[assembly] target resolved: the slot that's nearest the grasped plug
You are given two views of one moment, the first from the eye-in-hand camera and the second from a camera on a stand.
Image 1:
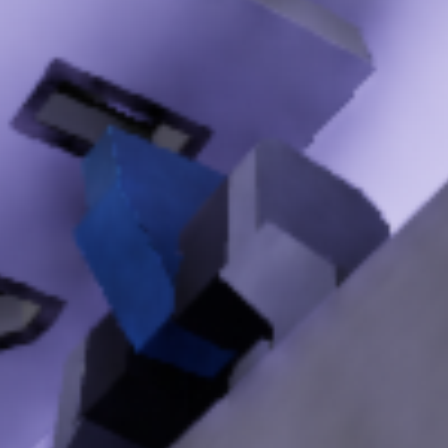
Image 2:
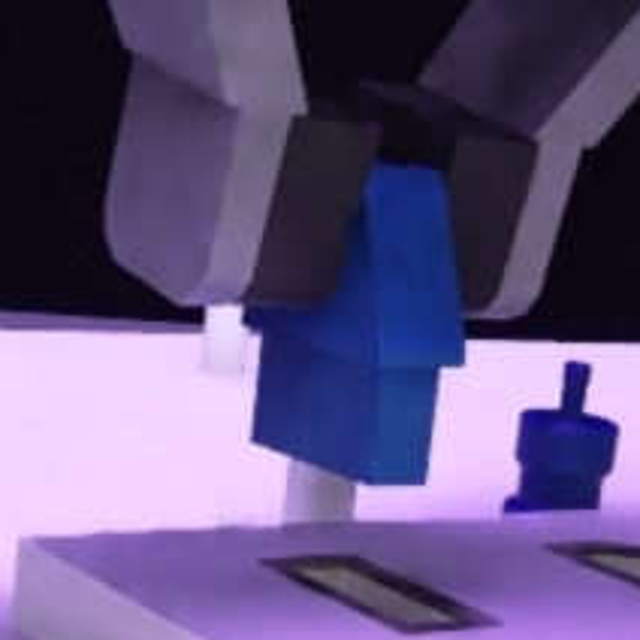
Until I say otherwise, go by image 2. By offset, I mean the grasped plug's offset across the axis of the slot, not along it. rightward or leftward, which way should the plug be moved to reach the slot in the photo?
rightward
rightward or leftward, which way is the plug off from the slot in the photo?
leftward
